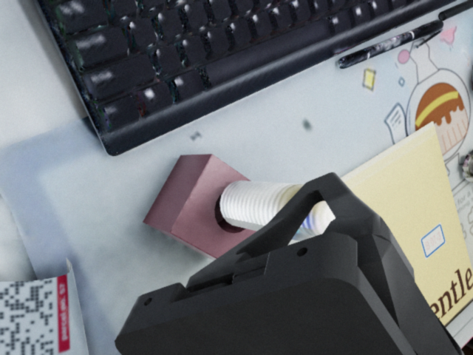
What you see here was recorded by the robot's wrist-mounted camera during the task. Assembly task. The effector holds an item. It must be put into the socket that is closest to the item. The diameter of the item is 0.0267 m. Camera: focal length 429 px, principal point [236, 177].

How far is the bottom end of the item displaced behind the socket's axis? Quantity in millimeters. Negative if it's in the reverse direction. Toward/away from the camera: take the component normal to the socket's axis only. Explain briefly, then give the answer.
Leading end at [238, 203], socket at [235, 210]
Gap along the axis ≈ 5.7 mm
Pushed straight in, it lands at [233, 202]
Its miss has a component of 3.1 px toward the viewer
Scale that way ≈ 1.44 px/mm
Offset = 3.1 / 1.44 = 2.2 mm
So: -2.2
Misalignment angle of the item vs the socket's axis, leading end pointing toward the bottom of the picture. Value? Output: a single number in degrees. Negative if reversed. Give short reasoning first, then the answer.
Leading end at [238, 203]
50 mm back along its center line: [290, 210]
If it were straight, that would be at [289, 211]
The difference has a component of 1.2 px toward the top of the picture
At about 2.04 px/mm, that's 1.2 / 2.04 = 0.6 mm
Its rear end leans asin(0.6 / 50) = 1° that way, so its leading end points toward the bottom of the picture
So: 1
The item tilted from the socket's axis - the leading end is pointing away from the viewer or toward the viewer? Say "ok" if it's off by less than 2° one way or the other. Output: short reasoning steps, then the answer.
If it were straight, the item would be seen about 30° from end-on
It's seen about 31° from end-on
Its rear end leans 31 - 30 = 1° away from the viewer, so its leading end points toward the viewer
So: ok
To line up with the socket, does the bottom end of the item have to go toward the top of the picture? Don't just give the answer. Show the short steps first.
Leading end at [238, 203], socket at [235, 210]
Gap along the axis ≈ 5.7 mm
Pushed straight in, it lands at [233, 202]
Its miss has a component of 7.2 px toward the top of the picture
Scale that way ≈ 1.66 px/mm
Offset = 7.2 / 1.66 = 4.3 mm
So: no
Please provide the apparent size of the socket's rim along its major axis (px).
46
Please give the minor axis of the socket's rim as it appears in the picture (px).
40
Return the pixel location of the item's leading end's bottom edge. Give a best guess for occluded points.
[234, 225]
